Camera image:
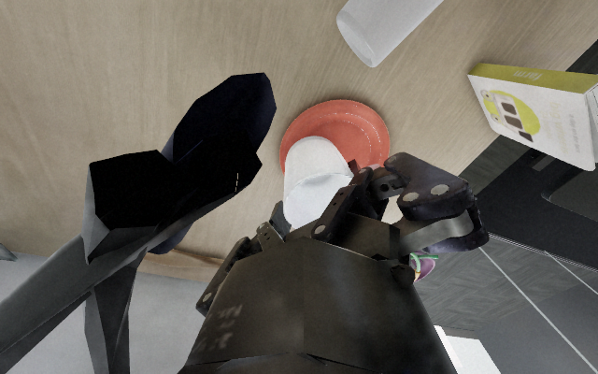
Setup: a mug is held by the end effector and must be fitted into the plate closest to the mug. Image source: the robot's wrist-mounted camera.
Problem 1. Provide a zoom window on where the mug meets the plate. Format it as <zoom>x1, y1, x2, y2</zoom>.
<zoom>140, 0, 390, 250</zoom>
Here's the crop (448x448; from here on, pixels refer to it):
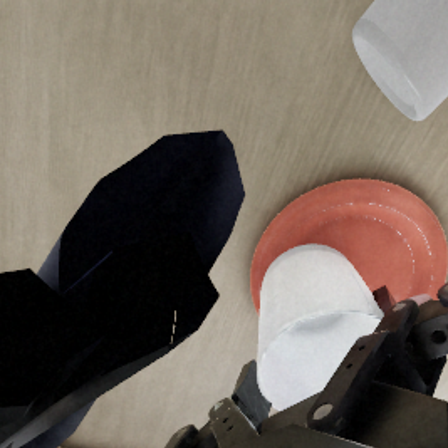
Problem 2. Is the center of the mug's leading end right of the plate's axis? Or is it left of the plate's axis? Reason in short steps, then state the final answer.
Leading end at (308, 289), plate at (350, 287)
Gap along the axis ≈ 3.6 mm
Pushed straight in, it lands at (308, 286)
Its miss has a component of 39.9 px left
Scale that way ≈ 1.47 px/mm
Offset = 39.9 / 1.47 = 27.1 mm
So: left
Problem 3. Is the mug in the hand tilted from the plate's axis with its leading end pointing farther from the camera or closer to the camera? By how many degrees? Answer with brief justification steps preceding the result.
If it were straight, the mug would be seen about 29° from end-on
It's seen about 30° from end-on
Its back end leans 30 - 29 = 1° farther from the camera, so its leading end points closer to the camera
So: closer, 1°
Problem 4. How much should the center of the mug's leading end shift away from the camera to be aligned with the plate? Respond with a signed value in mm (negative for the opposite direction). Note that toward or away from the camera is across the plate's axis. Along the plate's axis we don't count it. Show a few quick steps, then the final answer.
Leading end at (308, 289), plate at (350, 287)
Gap along the axis ≈ 3.6 mm
Pushed straight in, it lands at (308, 286)
Its miss has a component of 14.0 px closer to the camera
Scale that way ≈ 1.27 px/mm
Offset = 14.0 / 1.27 = 11.0 mm
So: +11.0
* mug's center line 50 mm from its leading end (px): (319, 332)
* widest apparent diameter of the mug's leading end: 95 px
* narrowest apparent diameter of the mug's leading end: 82 px
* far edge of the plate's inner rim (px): (366, 348)
